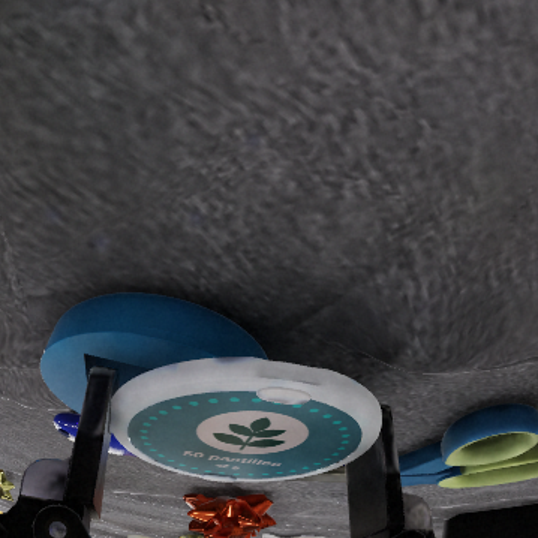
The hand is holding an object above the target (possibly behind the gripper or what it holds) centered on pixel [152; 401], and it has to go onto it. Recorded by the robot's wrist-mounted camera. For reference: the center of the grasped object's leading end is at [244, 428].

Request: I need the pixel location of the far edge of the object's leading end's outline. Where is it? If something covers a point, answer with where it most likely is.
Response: [227, 468]
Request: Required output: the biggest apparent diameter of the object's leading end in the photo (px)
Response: 272 px
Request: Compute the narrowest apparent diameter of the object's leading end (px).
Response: 114 px
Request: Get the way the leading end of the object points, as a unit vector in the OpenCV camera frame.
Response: [0.04, -0.81, 0.59]
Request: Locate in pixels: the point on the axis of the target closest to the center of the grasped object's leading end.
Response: [145, 430]
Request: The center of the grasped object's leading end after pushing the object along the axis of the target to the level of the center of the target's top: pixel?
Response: [248, 395]
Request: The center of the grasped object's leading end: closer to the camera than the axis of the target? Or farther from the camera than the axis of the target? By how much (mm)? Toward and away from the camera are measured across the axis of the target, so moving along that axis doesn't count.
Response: closer, 15.8 mm
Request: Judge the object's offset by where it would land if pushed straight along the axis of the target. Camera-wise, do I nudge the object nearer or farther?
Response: farther
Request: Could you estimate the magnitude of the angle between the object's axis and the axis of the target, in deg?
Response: 4°
